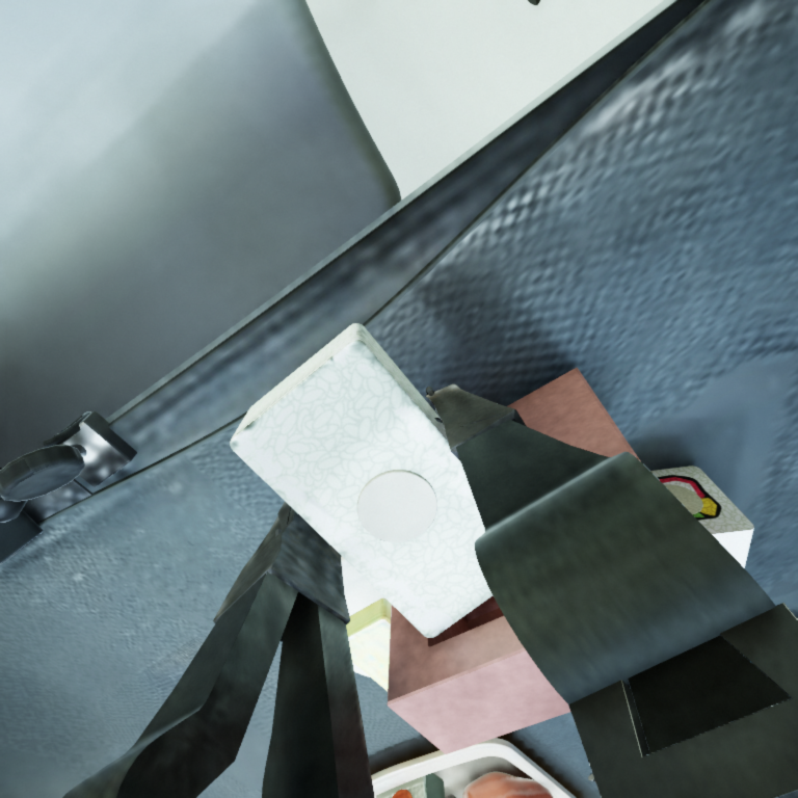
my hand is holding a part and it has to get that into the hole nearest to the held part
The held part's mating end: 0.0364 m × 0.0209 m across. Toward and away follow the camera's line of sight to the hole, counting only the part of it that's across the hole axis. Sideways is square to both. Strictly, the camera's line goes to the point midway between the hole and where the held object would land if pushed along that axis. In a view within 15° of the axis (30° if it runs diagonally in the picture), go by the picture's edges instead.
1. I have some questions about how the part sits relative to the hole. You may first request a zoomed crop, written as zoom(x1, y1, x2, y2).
zoom(230, 300, 680, 750)
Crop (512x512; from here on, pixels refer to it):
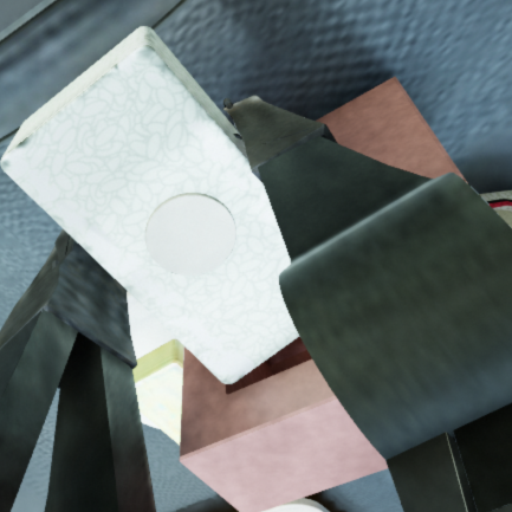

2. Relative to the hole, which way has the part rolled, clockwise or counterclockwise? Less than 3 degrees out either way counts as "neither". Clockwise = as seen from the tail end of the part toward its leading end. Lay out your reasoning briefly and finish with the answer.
Across its leading end, its midline runs from [222, 355] to [344, 266]
Matched to the hole, that would run from [221, 344] to [348, 275]
So it's rolled about 11° counterclockwise
=> counterclockwise

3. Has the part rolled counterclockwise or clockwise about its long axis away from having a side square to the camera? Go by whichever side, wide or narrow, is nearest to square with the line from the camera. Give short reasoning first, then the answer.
Across its leading end, its midline runs from [222, 355] to [344, 266]
Square to the camera, that would run from [227, 368] to [335, 256]
So it's rolled about 16° clockwise
=> clockwise

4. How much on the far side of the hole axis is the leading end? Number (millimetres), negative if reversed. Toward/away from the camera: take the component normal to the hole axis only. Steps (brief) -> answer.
Leading end at [282, 311], hole at [293, 321]
Gap along the axis ≈ 2.4 mm
Pushed straight in, it lands at [287, 317]
Its miss has a component of 6.8 px farther from the camera
Scale that way ≈ 3.18 px/mm
Offset = 6.8 / 3.18 = 2.1 mm
=> 2.1

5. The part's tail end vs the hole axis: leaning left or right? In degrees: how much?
left, 2 degrees

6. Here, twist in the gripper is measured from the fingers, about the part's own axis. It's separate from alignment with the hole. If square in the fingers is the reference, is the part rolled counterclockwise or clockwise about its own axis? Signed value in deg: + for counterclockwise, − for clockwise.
7

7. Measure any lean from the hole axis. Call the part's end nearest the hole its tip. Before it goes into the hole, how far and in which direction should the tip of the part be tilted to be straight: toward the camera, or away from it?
6° away from the camera

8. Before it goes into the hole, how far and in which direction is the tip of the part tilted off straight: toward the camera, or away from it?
6° toward the camera

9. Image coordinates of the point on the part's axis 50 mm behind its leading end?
[139, 162]

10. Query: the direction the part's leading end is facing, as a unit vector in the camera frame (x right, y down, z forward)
[0.63, 0.72, 0.29]

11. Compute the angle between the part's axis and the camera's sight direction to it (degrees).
54 degrees
